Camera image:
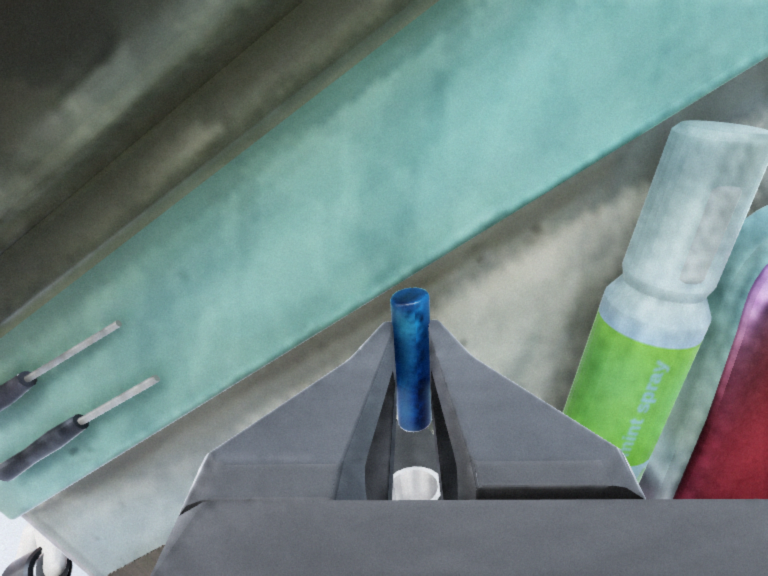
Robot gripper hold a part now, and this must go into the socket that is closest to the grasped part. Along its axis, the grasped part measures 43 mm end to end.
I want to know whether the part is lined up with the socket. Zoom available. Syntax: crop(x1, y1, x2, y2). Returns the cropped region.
crop(300, 260, 560, 520)
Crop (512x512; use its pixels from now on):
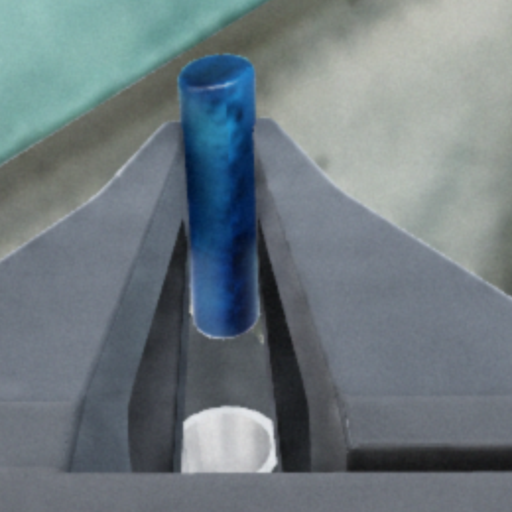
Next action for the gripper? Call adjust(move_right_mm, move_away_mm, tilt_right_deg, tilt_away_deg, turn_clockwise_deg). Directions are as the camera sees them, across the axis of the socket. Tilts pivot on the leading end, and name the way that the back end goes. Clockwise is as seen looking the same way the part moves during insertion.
adjust(-3.4, -2.3, -3, 6, 0)
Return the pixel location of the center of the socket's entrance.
(221, 448)
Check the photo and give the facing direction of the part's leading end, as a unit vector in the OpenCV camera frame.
[0.07, 0.90, 0.42]
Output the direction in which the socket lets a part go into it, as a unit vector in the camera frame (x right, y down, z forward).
[0.12, 0.94, 0.33]
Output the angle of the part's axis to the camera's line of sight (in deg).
49°
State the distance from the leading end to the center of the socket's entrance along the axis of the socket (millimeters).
23 mm
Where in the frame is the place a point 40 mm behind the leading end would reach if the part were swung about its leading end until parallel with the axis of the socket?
(198, 77)
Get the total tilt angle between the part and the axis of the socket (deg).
6°
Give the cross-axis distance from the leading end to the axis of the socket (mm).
4 mm
